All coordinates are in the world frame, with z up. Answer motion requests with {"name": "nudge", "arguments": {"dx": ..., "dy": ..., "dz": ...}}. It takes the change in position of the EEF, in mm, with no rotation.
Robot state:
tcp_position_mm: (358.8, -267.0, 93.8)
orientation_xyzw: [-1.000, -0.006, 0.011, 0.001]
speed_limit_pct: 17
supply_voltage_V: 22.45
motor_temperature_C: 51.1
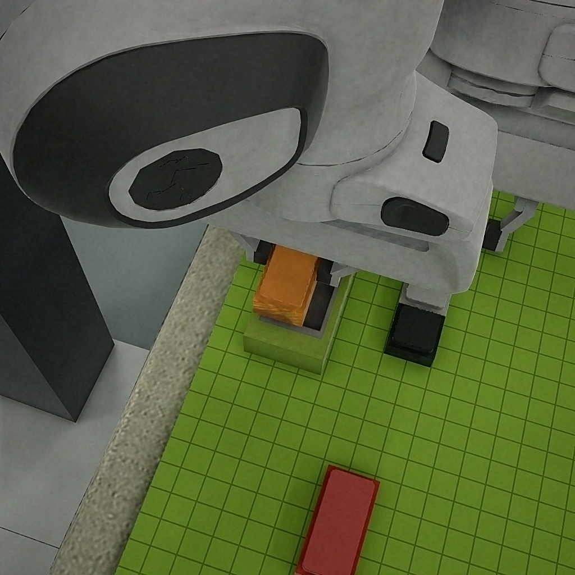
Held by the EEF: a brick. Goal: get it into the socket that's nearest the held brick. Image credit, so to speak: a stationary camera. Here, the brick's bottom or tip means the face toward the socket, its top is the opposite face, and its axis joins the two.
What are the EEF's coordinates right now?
(358.8, -267.0, 93.8)
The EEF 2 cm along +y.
{"name": "nudge", "arguments": {"dx": 0.0, "dy": 20.0, "dz": 0.0}}
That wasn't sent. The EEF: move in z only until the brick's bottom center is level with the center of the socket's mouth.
{"name": "nudge", "arguments": {"dx": 0.0, "dy": 0.0, "dz": -7.6}}
